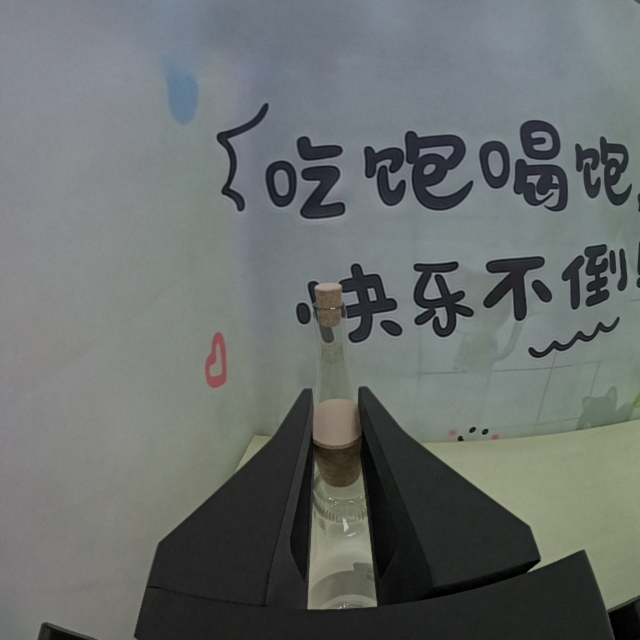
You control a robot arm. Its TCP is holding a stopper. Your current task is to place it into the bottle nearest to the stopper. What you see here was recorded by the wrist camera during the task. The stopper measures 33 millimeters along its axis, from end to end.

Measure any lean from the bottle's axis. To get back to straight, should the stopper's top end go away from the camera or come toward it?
Away

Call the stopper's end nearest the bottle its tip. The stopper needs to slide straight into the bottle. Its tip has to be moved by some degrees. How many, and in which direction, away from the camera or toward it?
10 degrees, toward the camera.

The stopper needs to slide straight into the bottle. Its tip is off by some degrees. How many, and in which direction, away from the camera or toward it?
10 degrees, away from the camera.

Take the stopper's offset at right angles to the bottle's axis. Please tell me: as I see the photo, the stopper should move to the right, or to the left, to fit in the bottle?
To the right

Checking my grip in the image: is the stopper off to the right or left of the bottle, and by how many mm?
Left, 2 mm
